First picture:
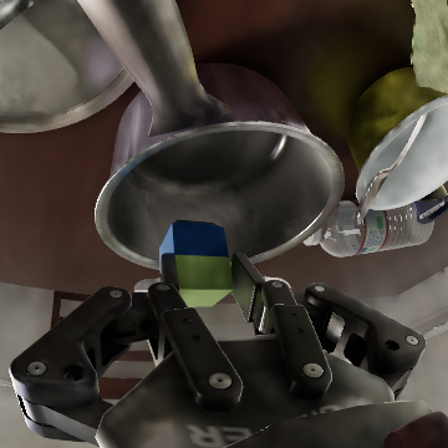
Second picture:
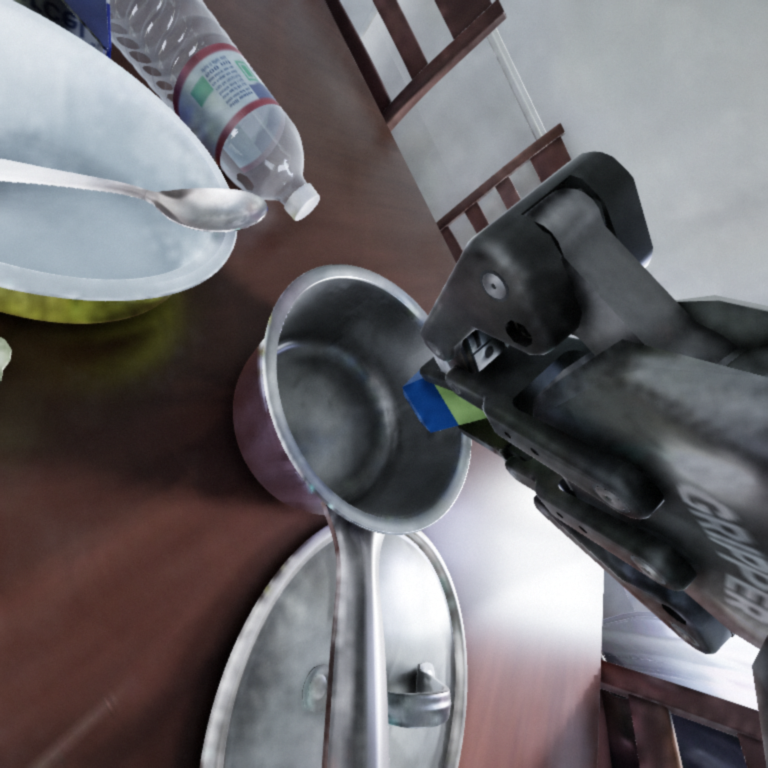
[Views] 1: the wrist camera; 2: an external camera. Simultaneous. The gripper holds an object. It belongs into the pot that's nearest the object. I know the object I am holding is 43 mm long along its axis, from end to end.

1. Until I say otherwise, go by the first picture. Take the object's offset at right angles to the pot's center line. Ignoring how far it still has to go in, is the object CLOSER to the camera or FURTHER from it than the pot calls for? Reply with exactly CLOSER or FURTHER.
FURTHER
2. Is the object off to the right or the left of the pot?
It's off to the left.
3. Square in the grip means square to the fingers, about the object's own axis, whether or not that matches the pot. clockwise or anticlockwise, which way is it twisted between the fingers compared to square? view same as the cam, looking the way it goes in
clockwise
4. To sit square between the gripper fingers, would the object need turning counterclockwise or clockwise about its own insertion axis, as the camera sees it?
Counterclockwise
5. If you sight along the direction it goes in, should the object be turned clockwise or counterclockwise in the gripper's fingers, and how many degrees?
Counterclockwise, 10 degrees
